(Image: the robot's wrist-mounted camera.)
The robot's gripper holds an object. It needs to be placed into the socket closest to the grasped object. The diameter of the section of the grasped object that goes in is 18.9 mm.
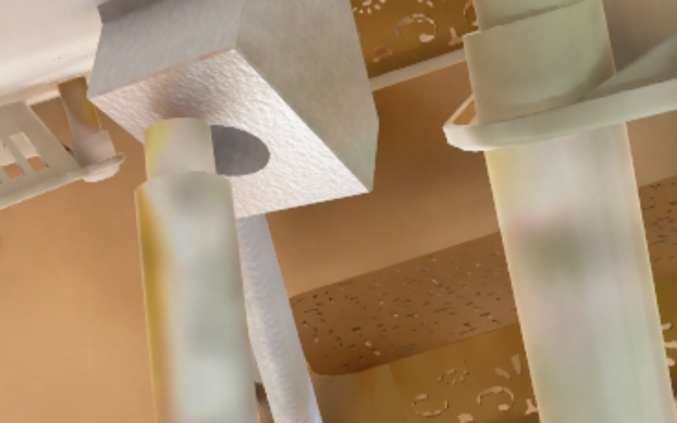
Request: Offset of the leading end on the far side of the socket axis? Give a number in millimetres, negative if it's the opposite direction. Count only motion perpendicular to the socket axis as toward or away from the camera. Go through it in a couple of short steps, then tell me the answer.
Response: Leading end at [176, 131], socket at [223, 151]
Gap along the axis ≈ 4.6 mm
Pushed straight in, it lands at [180, 112]
Its miss has a component of 31.6 px toward the camera
Scale that way ≈ 2.65 px/mm
Offset = 31.6 / 2.65 = 11.9 mm
Answer: -11.9

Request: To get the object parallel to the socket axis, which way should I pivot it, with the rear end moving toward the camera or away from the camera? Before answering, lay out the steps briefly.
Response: If it were straight, the object would be seen about 58° from end-on
It's seen about 67° from end-on
Its rear end leans 67 - 58 = 9° away from the camera, so its leading end points toward the camera
Answer: Toward

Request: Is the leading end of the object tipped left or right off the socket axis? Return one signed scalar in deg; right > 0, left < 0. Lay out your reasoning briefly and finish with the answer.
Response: Leading end at [176, 131]
50 mm back along its center line: [202, 381]
If it were straight, that would be at [132, 370]
The difference has a component of 71.5 px right
At about 5.45 px/mm, that's 71.5 / 5.45 = 13.1 mm
Its rear end leans asin(13.1 / 50) = 15° that way, so its leading end points left
Answer: -15
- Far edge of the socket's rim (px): [218, 175]
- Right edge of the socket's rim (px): [269, 160]
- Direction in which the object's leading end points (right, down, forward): [-0.10, -0.98, 0.17]
